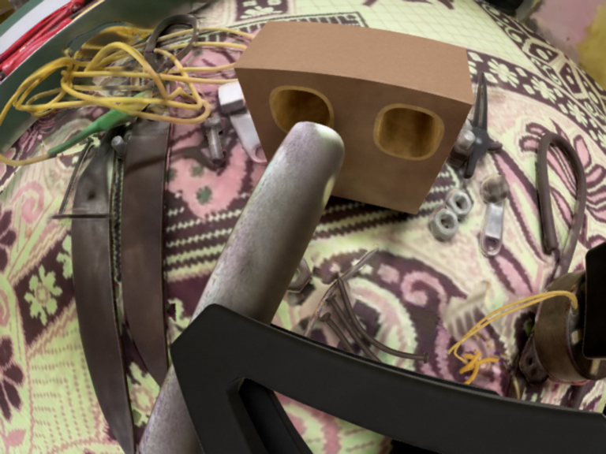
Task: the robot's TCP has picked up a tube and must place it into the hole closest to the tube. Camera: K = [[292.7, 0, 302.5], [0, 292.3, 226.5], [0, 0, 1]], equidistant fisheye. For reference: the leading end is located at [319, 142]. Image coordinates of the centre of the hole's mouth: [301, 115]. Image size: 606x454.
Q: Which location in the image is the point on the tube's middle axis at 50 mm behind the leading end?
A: [236, 313]

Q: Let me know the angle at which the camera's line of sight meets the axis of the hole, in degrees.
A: 50°

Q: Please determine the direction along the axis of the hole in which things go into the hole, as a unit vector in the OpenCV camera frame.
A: [0.29, -0.90, 0.34]

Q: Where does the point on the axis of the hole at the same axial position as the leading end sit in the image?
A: [292, 137]

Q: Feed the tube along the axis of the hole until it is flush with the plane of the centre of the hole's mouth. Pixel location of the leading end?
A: [327, 119]

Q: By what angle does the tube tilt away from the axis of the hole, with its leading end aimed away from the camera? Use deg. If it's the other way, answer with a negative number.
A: -3

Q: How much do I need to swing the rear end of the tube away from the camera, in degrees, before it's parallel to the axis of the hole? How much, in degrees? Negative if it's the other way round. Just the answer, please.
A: -3

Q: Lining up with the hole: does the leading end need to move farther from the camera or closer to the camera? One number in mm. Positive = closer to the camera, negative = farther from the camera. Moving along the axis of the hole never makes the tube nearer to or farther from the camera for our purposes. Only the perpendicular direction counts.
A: -2.4

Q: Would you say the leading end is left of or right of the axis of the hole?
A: right

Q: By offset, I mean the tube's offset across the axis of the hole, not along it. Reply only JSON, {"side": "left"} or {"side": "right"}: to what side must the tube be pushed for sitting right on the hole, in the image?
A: {"side": "left"}
